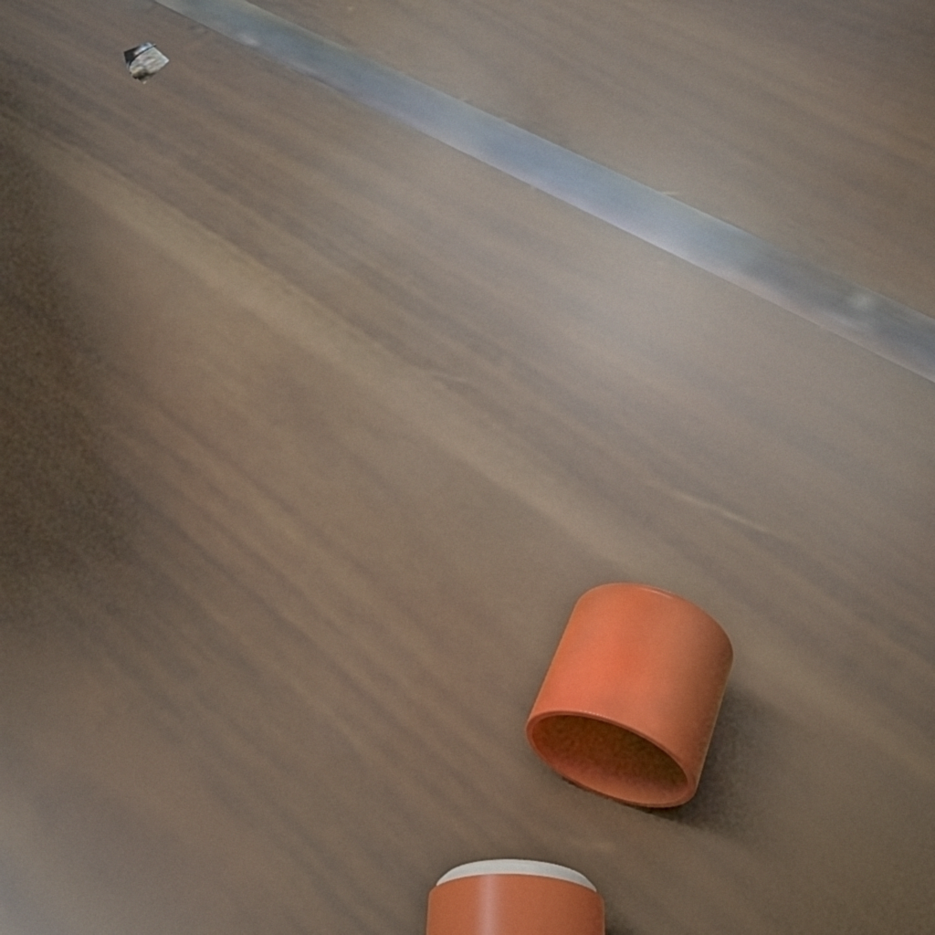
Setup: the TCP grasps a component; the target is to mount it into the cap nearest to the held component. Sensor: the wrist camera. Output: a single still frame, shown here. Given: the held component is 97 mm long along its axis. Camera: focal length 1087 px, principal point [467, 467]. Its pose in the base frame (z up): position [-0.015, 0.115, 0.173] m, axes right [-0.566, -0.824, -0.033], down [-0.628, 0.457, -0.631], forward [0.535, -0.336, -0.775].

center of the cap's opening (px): [608, 761]

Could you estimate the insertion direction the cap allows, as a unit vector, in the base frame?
[0.55, -0.84, 0.00]

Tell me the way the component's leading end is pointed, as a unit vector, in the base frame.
[0.80, -0.61, 0.02]
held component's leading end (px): [516, 883]
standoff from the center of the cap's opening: 22.6 mm
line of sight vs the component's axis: 73°
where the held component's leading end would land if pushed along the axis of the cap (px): [568, 745]
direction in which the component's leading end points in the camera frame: [0.05, -0.79, 0.61]
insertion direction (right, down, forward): [0.38, -0.72, 0.57]

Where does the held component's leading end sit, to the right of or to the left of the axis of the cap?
left

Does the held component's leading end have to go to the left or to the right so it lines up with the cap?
right

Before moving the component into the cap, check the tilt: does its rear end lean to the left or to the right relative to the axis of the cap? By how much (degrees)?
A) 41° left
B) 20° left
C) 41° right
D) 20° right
D

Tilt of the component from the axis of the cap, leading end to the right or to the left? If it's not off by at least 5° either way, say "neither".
left
